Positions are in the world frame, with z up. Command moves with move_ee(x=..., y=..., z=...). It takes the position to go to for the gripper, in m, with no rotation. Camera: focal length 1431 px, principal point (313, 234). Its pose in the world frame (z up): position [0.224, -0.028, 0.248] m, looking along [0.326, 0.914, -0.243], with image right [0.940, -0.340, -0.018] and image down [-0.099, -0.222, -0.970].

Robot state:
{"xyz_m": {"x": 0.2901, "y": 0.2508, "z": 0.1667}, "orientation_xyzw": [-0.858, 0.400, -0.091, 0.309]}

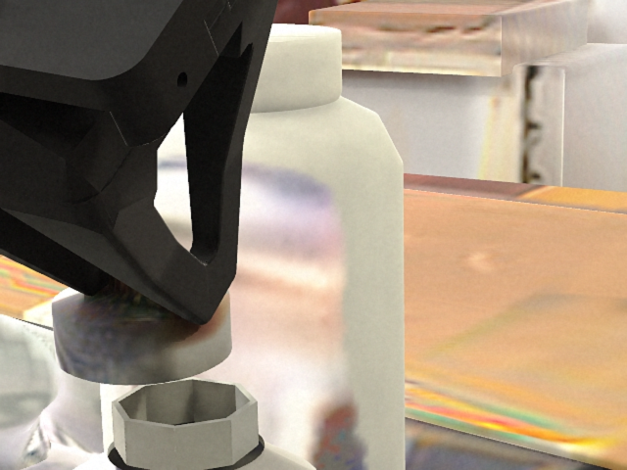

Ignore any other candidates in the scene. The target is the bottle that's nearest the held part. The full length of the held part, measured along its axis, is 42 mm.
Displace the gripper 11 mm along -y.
move_ee(x=0.2901, y=0.2398, z=0.1667)
